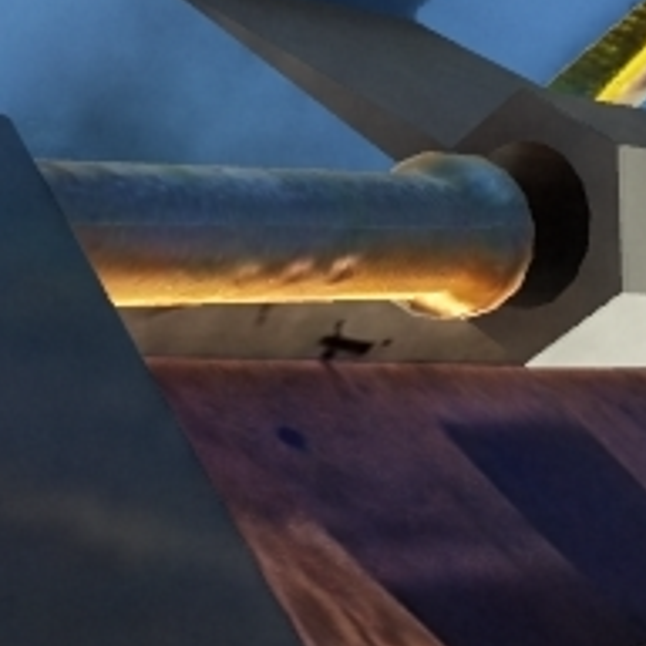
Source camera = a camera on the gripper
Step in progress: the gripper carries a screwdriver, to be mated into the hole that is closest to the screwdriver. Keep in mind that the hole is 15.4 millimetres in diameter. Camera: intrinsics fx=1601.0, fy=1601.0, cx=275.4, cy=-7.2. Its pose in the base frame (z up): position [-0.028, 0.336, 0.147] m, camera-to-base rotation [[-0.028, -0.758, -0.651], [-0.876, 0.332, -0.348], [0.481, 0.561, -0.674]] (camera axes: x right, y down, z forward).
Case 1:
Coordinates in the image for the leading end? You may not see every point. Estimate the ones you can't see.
(467, 234)

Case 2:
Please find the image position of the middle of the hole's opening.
(522, 224)

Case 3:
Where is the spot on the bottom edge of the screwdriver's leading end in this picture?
(463, 316)

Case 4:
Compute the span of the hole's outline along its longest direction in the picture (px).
171

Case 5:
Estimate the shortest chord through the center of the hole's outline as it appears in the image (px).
131

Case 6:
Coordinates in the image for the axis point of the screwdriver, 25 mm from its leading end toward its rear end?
(322, 234)

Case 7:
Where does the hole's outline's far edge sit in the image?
(458, 219)

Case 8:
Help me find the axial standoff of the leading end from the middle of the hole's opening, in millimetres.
2.3

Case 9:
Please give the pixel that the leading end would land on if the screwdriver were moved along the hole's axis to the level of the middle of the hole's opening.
(483, 236)

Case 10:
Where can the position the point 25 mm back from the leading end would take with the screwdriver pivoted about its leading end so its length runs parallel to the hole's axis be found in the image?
(268, 219)

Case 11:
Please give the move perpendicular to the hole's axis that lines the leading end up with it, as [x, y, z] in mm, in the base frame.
[3.2, -2.2, 2.8]

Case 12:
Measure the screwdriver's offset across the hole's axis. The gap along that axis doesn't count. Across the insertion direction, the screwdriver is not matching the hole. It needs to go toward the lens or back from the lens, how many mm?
Toward the lens, 4.6 mm.

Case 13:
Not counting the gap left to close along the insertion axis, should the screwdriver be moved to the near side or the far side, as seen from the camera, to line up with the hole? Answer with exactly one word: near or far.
near

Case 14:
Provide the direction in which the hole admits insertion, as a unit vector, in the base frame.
[-0.56, -0.83, 0.00]

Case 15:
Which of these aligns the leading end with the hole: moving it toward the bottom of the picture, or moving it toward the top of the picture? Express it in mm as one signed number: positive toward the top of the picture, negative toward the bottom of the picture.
1.4

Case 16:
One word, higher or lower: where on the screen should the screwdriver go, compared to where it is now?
higher

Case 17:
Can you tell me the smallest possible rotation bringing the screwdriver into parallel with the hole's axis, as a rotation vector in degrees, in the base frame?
[-10, 7, 7]

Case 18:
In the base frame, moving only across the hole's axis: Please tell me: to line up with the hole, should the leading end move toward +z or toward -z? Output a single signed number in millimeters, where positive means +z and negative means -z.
2.8

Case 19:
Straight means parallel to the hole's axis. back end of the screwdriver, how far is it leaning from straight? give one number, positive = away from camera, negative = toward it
-14°

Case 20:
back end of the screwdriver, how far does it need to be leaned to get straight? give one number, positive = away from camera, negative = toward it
+14°

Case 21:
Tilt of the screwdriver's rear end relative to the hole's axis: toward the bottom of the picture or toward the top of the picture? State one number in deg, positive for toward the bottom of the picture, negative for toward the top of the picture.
2

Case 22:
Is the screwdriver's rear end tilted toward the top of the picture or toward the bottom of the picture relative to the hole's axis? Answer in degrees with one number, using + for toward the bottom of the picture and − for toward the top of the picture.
2
